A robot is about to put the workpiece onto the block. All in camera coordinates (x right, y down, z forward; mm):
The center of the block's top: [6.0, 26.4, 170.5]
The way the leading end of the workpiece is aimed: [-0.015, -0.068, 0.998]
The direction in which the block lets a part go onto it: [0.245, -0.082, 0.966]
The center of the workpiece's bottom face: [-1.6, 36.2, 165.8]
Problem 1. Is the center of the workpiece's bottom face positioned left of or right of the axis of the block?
left

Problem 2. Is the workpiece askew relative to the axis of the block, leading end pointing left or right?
left

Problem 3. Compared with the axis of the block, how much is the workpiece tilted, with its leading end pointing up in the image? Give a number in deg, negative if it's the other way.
-1

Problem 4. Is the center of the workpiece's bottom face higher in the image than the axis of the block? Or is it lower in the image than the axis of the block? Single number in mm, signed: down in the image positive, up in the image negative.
9
